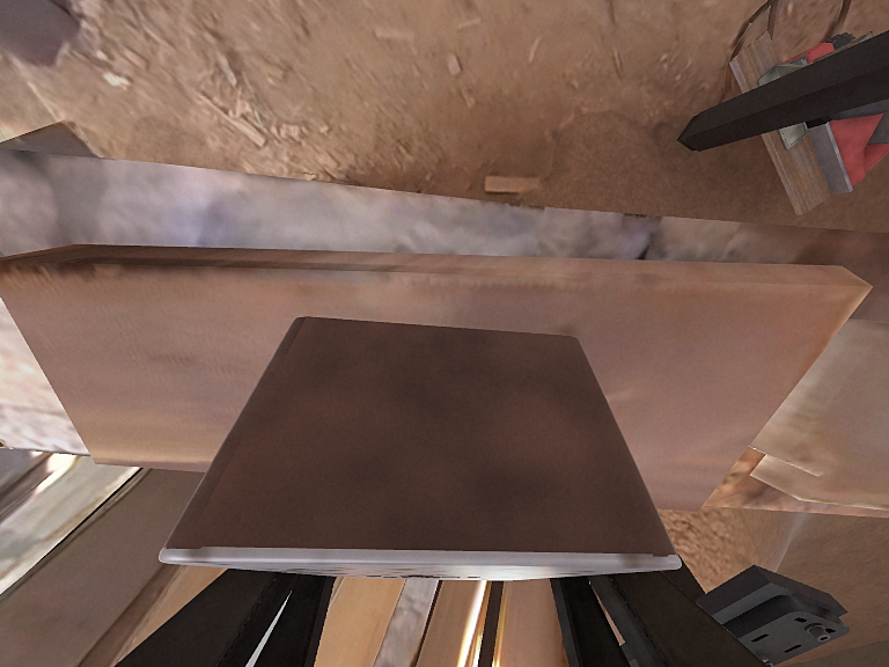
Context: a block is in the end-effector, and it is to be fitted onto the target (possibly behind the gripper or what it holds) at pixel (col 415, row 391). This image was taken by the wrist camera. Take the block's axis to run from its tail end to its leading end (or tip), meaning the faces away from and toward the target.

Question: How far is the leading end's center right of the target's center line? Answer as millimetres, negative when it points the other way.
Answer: 14.2
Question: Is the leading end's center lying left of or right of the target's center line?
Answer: right
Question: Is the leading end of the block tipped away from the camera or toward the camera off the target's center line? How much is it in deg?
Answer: toward, 24°
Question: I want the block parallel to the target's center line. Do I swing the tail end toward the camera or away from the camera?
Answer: toward
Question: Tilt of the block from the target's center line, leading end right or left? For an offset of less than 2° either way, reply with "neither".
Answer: left
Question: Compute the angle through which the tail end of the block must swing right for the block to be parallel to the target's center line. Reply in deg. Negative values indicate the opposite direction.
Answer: -3
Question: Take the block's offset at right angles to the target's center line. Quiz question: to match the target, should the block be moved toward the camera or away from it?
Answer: Away from it
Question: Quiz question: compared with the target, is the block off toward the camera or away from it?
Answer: Toward it
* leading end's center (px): (443, 444)
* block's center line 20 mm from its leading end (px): (442, 508)
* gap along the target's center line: 34.7 mm
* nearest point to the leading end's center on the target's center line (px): (404, 446)
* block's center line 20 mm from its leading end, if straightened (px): (442, 496)
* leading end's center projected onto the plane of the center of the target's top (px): (444, 389)
